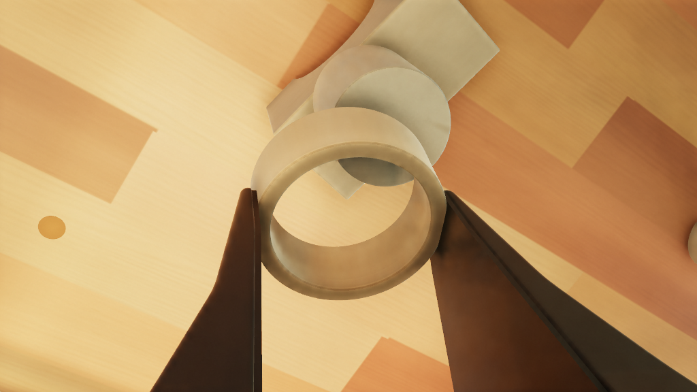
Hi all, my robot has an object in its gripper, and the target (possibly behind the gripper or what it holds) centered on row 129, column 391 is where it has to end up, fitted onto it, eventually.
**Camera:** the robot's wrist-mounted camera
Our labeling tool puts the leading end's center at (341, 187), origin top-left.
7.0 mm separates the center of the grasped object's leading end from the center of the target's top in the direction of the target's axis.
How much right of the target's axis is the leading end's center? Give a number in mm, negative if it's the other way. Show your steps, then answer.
Leading end at (341, 187), target at (391, 129)
Gap along the axis ≈ 7.0 mm
Pushed straight on, it lands at (336, 176)
Its miss has a component of 55.2 px left
Scale that way ≈ 4.25 px/mm
Offset = 55.2 / 4.25 = 13.0 mm
Final answer: -13.0

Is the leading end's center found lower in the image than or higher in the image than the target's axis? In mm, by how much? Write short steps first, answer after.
Leading end at (341, 187), target at (391, 129)
Gap along the axis ≈ 7.0 mm
Pushed straight on, it lands at (336, 176)
Its miss has a component of 44.3 px down in the image
Scale that way ≈ 4.1 px/mm
Offset = 44.3 / 4.1 = 10.8 mm
Final answer: 10.8 mm lower

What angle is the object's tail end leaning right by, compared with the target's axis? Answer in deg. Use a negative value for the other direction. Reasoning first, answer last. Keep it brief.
Leading end at (341, 187)
10 mm back along its center line: (348, 213)
If it were straight, that would be at (349, 205)
The difference has a component of 1.3 px left
At about 4.7 px/mm, that's 1.3 / 4.7 = 0.3 mm
Its tail end leans asin(0.3 / 10) = 2° that way, so its leading end points right
Final answer: -2

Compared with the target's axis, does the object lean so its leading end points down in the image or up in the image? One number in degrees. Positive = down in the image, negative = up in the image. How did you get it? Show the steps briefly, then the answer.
Leading end at (341, 187)
10 mm back along its center line: (348, 213)
If it were straight, that would be at (349, 205)
The difference has a component of 8.4 px down in the image
At about 4.36 px/mm, that's 8.4 / 4.36 = 1.9 mm
Its tail end leans asin(1.9 / 10) = 11° that way, so its leading end points up in the image
Final answer: -11

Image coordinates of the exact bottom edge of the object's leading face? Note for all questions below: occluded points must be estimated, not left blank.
(339, 257)

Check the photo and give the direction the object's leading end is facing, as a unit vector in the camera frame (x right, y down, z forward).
[-0.15, -0.55, 0.82]
